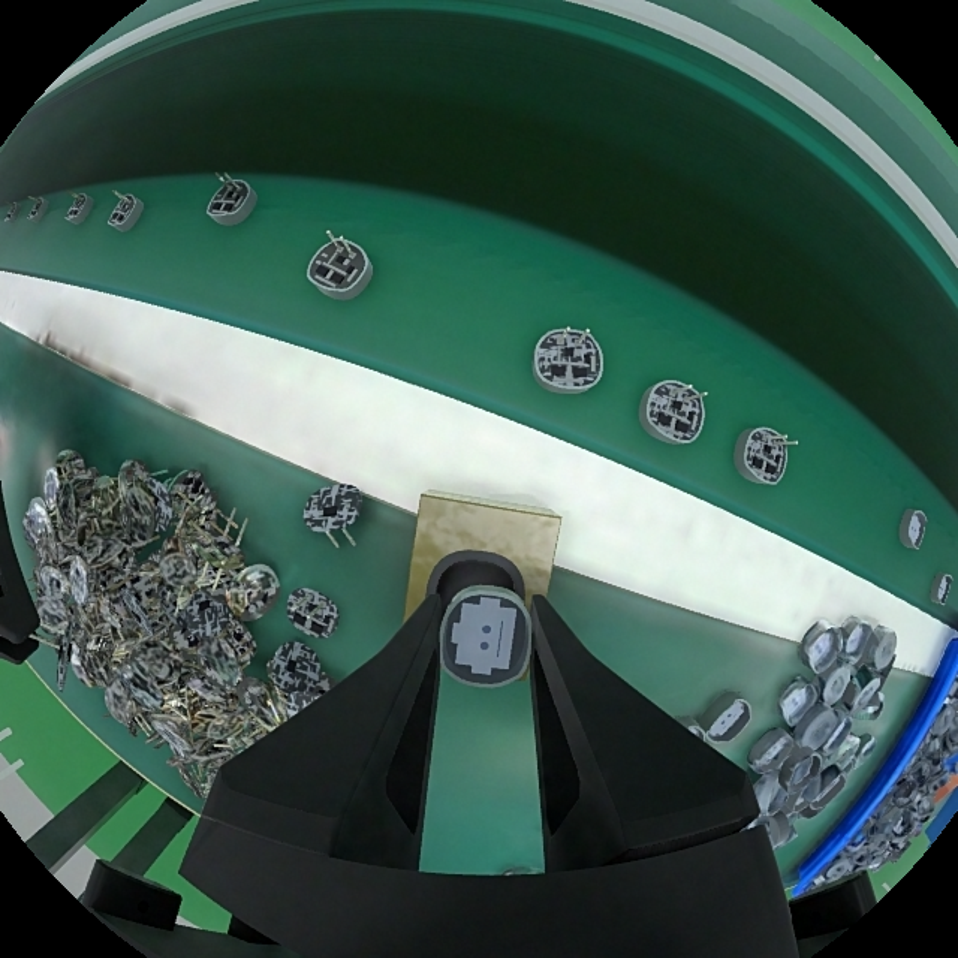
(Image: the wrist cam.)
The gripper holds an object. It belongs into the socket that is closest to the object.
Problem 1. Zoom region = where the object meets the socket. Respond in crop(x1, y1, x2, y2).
crop(400, 510, 580, 690)
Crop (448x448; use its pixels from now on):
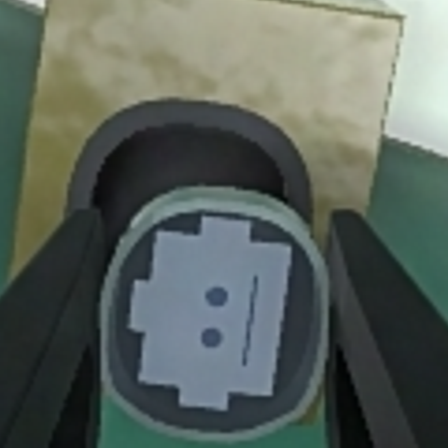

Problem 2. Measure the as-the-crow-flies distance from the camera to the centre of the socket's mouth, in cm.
14.5 cm

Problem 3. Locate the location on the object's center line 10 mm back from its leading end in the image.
(214, 326)

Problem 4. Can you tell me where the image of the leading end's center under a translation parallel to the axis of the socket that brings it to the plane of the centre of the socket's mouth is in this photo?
(213, 233)

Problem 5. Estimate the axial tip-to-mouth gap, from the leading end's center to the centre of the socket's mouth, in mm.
24.1 mm

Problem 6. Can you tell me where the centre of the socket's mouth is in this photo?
(186, 233)

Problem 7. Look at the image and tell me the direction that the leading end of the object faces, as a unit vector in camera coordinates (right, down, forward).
[0.02, 0.10, 0.99]

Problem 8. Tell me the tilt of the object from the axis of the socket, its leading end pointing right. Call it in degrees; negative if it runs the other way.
1

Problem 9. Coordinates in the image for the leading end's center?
(214, 302)

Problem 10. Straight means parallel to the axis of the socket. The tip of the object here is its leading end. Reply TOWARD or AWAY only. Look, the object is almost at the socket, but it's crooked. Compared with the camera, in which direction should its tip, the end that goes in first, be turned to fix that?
TOWARD

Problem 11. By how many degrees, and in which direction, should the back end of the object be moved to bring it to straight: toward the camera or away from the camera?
8°, away from the camera

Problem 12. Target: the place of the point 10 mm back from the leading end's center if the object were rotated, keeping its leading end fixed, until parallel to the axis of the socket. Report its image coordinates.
(215, 338)

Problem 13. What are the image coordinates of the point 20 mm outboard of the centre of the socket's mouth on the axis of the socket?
(183, 288)

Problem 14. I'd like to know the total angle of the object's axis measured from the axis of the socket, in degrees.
8°
